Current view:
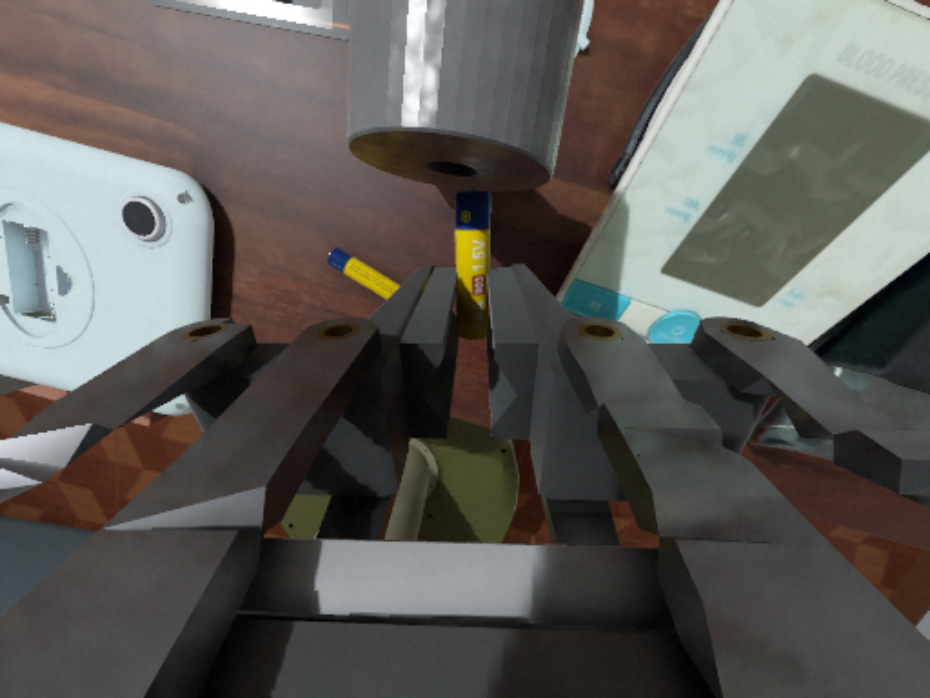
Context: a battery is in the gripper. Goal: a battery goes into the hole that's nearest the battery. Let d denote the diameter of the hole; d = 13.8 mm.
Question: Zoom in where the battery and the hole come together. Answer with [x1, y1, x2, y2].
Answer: [350, 90, 570, 310]
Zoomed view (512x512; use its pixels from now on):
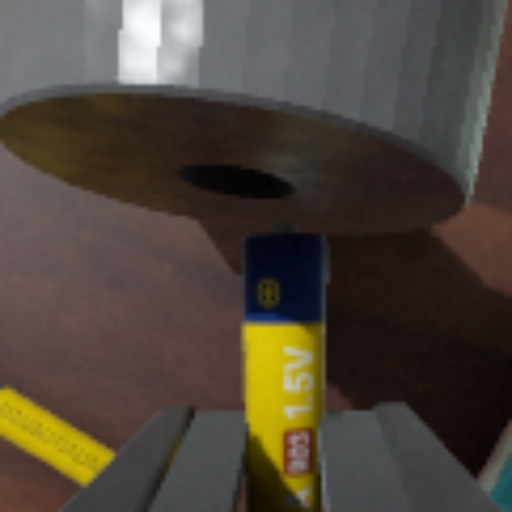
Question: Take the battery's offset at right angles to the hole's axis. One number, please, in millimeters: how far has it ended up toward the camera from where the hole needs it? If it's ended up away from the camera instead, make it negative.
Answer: -3 mm
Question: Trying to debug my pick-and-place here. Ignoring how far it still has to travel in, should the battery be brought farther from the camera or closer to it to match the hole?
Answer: Closer
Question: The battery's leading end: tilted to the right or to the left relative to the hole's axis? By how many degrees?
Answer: 8° left
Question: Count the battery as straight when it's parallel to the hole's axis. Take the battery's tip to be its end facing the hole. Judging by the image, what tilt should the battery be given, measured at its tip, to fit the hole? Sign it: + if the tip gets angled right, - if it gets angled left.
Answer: 8°
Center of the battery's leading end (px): (284, 223)
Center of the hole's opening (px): (236, 182)
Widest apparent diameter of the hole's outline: 121 px
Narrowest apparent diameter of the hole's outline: 30 px
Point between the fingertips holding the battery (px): (284, 492)
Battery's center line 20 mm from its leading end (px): (284, 394)
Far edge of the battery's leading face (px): (282, 226)
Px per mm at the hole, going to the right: 8.8
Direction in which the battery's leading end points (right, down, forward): [-0.01, -0.93, -0.38]
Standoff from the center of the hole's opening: 3 mm
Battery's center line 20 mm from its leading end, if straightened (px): (263, 394)
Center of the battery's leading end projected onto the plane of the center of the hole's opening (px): (287, 196)
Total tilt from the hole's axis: 10°
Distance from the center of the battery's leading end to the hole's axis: 7 mm
